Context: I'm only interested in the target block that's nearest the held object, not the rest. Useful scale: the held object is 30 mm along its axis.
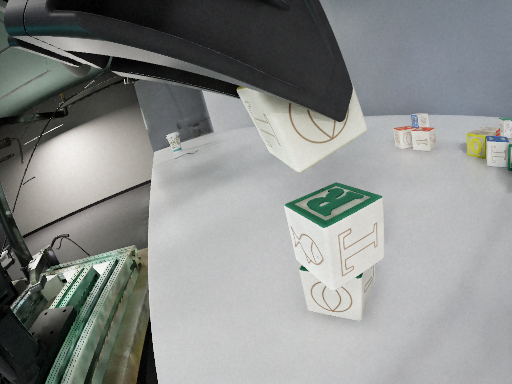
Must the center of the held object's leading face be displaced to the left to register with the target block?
No
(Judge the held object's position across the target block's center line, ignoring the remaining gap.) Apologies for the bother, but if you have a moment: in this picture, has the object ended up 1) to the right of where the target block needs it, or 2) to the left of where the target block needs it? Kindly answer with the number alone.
2
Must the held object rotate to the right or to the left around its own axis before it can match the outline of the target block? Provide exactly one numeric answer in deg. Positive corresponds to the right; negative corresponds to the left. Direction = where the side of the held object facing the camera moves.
9
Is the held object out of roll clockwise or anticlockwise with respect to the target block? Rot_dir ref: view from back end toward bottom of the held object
Clockwise
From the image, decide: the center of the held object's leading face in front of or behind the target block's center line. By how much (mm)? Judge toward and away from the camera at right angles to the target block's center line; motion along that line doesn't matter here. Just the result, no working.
1.0 mm behind
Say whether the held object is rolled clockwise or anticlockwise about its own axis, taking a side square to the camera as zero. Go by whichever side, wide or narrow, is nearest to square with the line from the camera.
Anticlockwise
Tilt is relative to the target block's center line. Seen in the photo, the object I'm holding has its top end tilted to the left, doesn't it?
Yes
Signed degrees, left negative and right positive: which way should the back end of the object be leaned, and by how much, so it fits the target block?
+10°
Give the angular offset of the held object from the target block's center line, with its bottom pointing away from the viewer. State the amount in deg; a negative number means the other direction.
13
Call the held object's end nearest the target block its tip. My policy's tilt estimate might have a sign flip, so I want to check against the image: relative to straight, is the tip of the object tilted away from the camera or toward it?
The tip is tilted away from the camera.
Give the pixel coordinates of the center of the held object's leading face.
(315, 142)
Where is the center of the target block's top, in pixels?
(331, 199)
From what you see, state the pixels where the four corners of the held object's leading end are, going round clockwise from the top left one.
(269, 153), (325, 120), (369, 131), (299, 175)
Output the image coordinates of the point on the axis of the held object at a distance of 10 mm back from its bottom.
(305, 119)
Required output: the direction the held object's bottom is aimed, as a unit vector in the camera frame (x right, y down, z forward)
[0.45, 0.77, 0.45]
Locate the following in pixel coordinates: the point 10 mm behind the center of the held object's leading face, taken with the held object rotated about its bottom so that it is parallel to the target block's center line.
(309, 116)
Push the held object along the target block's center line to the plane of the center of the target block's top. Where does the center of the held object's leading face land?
(326, 199)
